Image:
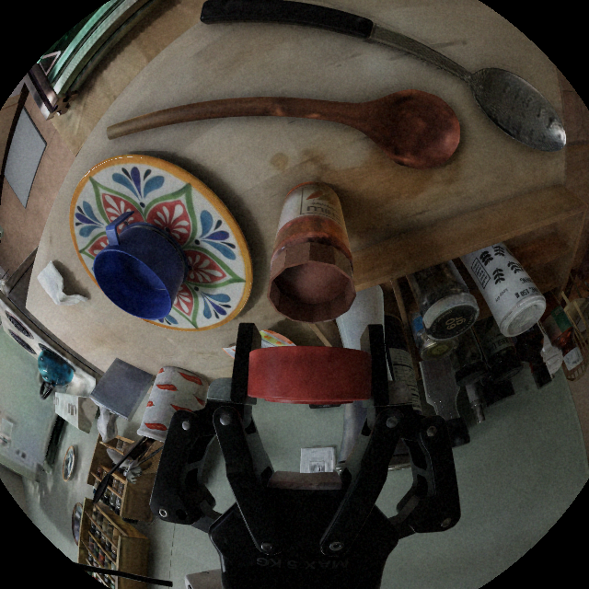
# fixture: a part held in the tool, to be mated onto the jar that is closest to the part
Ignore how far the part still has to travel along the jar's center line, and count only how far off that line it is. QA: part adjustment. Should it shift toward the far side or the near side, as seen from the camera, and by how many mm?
Near side, 2.5 mm
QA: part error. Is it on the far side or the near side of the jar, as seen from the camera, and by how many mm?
Far side, 2.5 mm
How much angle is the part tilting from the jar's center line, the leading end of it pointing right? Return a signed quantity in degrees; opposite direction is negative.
0
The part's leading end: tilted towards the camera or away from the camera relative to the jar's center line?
Towards
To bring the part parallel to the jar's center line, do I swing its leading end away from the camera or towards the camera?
Away
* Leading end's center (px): (310, 358)
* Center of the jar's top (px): (311, 296)
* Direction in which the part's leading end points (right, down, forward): [0.04, -0.91, 0.41]
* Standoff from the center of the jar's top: 37.2 mm
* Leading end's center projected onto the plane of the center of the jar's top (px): (311, 299)
